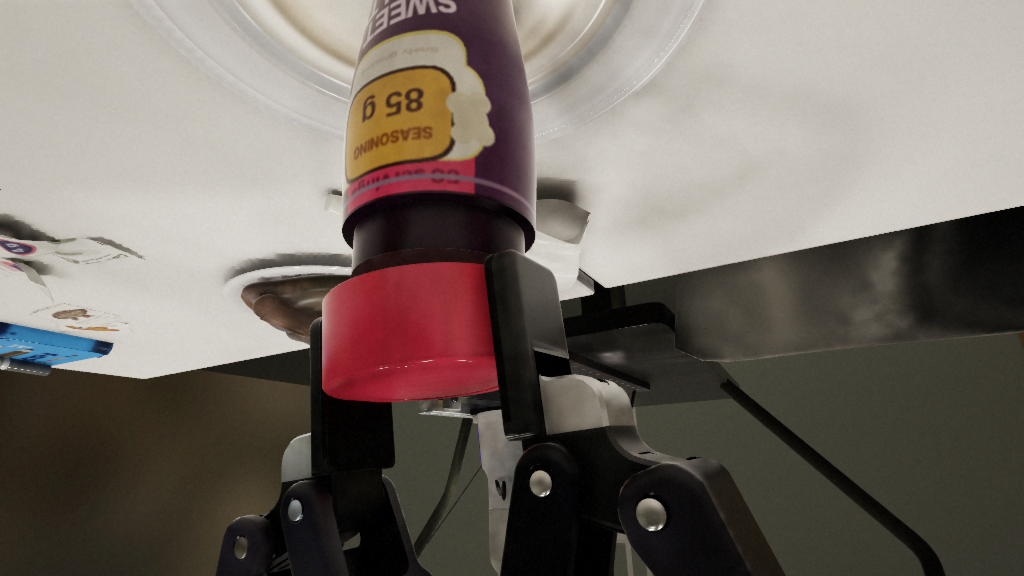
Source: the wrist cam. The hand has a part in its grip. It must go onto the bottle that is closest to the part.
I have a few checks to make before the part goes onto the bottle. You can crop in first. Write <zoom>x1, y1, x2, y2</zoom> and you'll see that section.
<zoom>210, 160, 550, 500</zoom>
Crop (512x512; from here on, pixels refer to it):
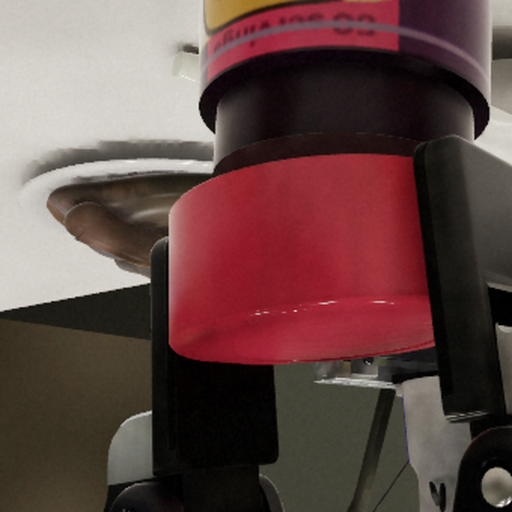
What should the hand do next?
Tilt the part's tail end 5 degrees left, pivoting on its leading end. Move the part 2.1 mm right. Then guide it straight on.
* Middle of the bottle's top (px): (346, 184)
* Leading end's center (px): (332, 212)
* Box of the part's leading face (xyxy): [169, 152, 485, 254]
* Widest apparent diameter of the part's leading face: 317 px
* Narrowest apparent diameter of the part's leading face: 100 px
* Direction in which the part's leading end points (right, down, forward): [-0.12, -0.94, 0.32]
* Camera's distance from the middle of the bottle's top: 13.1 cm
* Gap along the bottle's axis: 4.7 mm
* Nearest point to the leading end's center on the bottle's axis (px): (346, 212)
